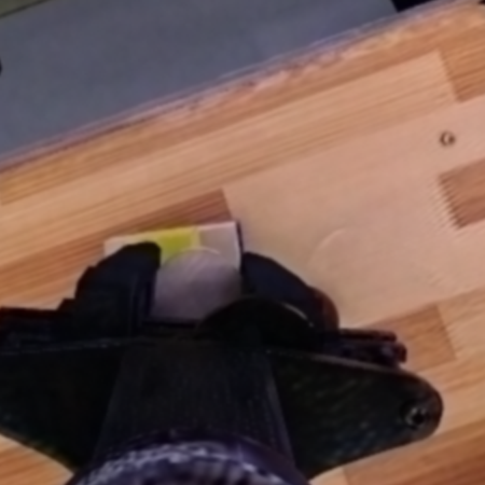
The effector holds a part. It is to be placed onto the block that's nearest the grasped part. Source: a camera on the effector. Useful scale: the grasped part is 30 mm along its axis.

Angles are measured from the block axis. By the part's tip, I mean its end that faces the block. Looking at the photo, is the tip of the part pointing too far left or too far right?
It's pointing too far left.
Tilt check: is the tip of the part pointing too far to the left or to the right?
left
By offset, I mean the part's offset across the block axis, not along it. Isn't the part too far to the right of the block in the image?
Yes
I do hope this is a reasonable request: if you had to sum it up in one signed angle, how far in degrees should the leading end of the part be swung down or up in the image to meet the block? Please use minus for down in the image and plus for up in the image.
+6°
